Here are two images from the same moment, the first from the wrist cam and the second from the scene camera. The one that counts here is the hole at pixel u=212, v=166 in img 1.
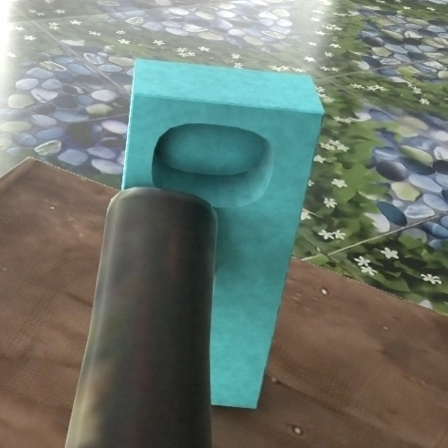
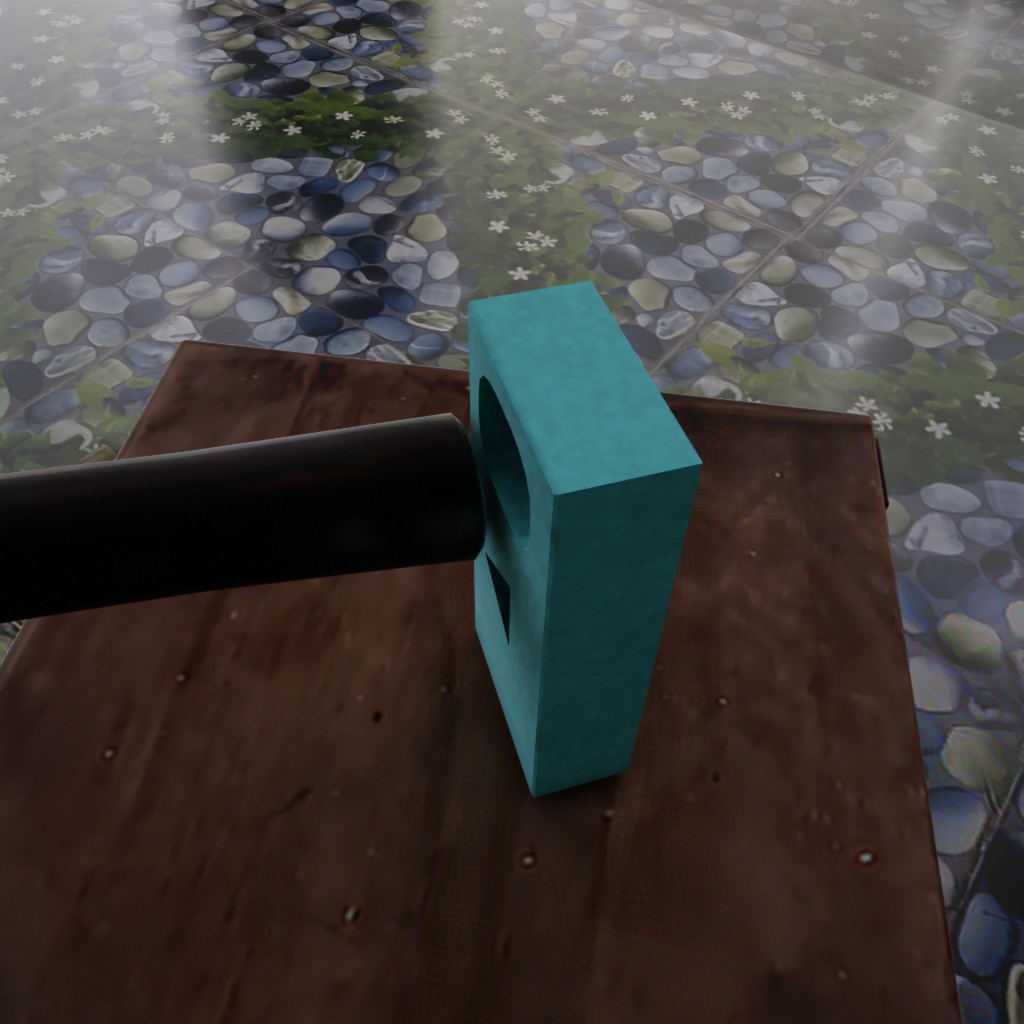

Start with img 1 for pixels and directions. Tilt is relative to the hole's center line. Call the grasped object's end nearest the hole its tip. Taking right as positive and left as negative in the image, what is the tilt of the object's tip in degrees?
3°
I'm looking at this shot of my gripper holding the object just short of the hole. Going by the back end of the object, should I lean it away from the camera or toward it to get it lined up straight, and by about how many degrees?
Away from the camera, 3°
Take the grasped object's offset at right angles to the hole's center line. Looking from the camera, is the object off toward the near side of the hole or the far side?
Far side
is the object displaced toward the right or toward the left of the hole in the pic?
toward the left
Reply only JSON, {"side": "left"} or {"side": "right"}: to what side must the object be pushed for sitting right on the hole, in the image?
{"side": "right"}
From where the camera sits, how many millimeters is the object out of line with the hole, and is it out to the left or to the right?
14 mm, to the left
